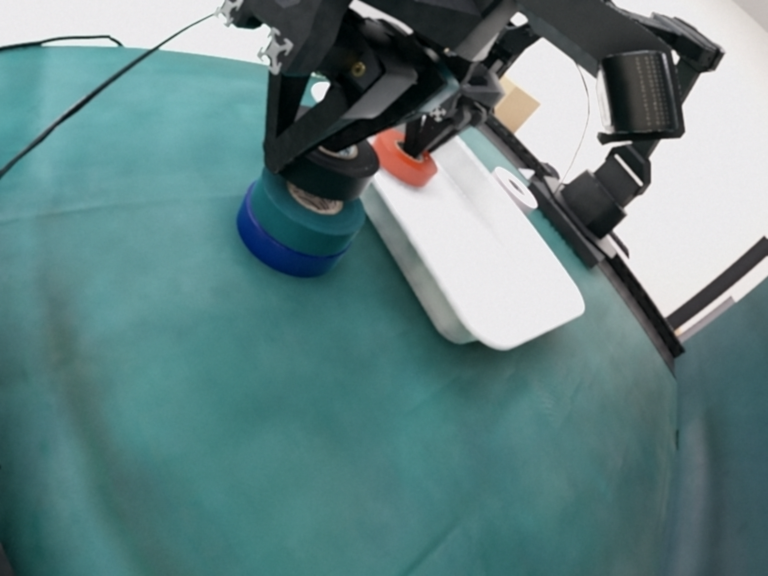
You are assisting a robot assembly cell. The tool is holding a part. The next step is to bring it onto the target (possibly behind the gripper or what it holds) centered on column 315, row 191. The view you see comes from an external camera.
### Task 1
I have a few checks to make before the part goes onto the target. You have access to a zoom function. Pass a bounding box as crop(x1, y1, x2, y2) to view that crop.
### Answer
crop(240, 100, 440, 300)
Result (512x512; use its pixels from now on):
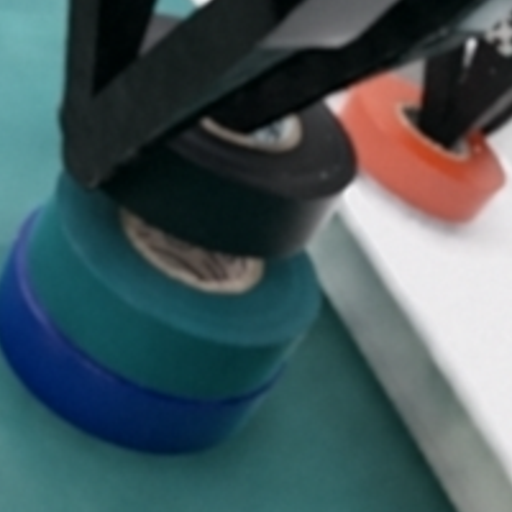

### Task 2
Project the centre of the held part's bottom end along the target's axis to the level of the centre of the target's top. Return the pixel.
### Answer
(172, 193)

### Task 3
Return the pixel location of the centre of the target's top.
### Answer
(194, 234)

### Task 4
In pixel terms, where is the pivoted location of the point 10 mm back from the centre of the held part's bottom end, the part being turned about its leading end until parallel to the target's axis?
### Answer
(212, 126)

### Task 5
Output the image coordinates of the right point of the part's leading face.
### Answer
(316, 232)

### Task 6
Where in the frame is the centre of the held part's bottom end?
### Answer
(192, 158)

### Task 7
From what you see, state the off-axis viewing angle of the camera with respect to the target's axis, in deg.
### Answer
58°

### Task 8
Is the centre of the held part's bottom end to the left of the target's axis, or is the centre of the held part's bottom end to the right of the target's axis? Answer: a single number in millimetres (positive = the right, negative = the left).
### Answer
-10

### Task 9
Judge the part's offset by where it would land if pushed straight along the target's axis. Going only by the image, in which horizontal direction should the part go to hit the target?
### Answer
Rightward

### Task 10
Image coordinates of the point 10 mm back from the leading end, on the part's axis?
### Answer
(212, 126)

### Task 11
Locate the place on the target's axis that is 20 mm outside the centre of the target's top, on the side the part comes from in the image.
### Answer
(234, 170)

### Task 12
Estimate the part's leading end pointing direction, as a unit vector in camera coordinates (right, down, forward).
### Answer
[-0.54, 0.58, 0.62]

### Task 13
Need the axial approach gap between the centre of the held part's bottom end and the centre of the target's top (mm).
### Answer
11 mm

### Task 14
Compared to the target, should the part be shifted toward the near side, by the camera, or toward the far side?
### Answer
Toward the near side, 11 mm.

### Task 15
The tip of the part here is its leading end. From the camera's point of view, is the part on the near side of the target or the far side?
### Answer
The far side.

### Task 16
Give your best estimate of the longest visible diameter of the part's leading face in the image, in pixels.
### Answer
289 px

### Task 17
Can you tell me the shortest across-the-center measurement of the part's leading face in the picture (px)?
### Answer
144 px
